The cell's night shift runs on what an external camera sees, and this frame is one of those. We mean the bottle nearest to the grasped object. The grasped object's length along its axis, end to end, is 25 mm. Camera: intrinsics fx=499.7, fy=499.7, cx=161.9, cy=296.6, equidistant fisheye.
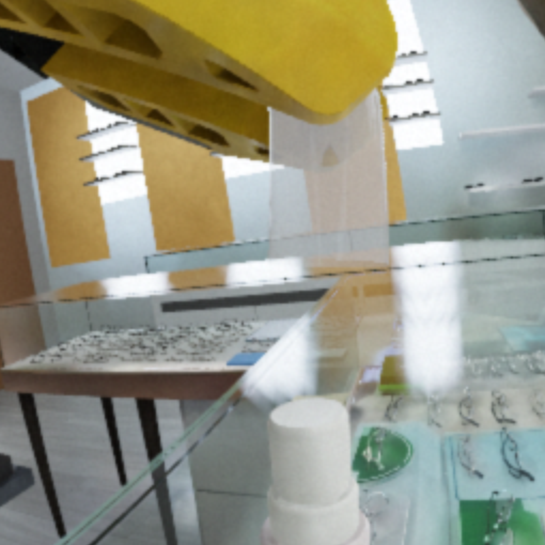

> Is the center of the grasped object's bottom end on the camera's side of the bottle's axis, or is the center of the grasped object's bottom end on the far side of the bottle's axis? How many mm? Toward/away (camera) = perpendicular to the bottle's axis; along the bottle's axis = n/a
5.0 mm to the camera's side
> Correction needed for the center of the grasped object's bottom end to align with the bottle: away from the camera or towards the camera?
Away
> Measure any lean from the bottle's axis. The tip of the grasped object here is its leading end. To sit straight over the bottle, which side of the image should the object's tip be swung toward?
Right
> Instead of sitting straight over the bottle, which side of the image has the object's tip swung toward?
Left
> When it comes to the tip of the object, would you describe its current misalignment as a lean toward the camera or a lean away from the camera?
Toward
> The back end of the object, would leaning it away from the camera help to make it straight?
No
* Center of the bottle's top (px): (307, 411)
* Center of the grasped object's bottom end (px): (328, 264)
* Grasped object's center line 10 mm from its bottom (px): (328, 190)
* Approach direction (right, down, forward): [0.16, 0.98, 0.12]
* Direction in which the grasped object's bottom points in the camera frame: [-0.03, 1.00, 0.01]
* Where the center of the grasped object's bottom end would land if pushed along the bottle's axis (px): (342, 421)
